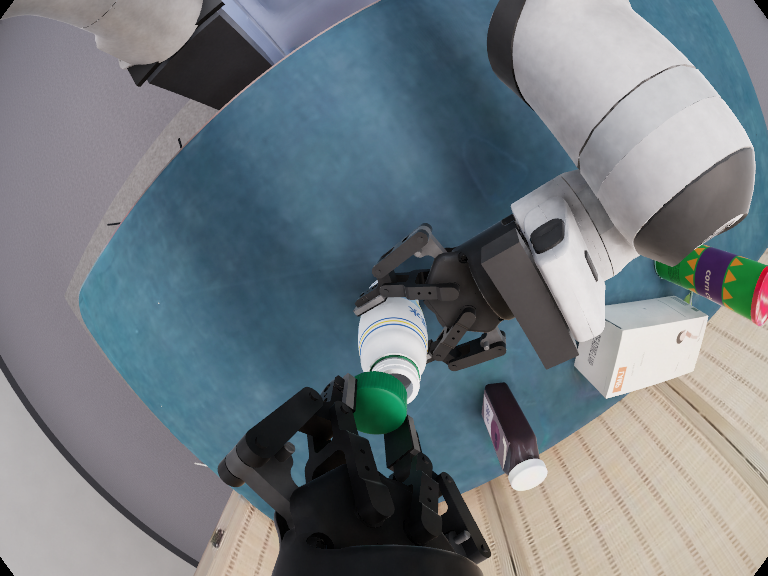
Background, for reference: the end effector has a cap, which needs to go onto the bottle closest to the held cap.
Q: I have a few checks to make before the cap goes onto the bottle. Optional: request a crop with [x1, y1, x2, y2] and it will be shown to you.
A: [290, 310, 430, 450]
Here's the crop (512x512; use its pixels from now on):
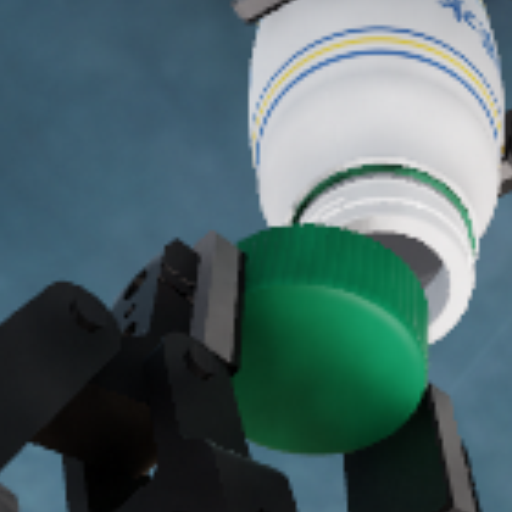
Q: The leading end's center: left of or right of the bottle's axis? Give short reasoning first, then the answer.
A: Leading end at [313, 315], bottle at [382, 288]
Gap along the axis ≈ 12.2 mm
Pushed straight on, it lands at [315, 278]
Its miss has a component of 66.8 px left
Scale that way ≈ 5.26 px/mm
Offset = 66.8 / 5.26 = 12.7 mm
Answer: left
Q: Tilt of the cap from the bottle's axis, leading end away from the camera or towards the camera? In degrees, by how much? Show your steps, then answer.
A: Leading end at [313, 315]
10 mm back along its center line: [309, 351]
If it were straight, that would be at [311, 349]
The difference has a component of 2.3 px away from the camera
At about 4.43 px/mm, that's 2.3 / 4.43 = 0.5 mm
Its back end leans asin(0.5 / 10) = 3° that way, so its leading end points towards the camera
Answer: towards, 3°
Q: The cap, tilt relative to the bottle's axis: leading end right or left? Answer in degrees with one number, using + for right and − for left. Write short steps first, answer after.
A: Leading end at [313, 315]
10 mm back along its center line: [309, 351]
If it were straight, that would be at [311, 349]
The difference has a component of 2.5 px left
At about 5.75 px/mm, that's 2.5 / 5.75 = 0.4 mm
Its back end leans asin(0.4 / 10) = 2° that way, so its leading end points right
Answer: 2
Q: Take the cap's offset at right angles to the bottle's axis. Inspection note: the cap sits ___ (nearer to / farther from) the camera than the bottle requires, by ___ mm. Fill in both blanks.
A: Nearer to, 2.3 mm
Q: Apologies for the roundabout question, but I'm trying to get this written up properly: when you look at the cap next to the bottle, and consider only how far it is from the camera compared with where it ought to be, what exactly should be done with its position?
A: Move it farther from the camera
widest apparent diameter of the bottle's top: 179 px
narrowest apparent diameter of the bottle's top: 143 px
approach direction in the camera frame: [0.01, -0.29, 0.96]
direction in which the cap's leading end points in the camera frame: [0.05, -0.34, 0.94]
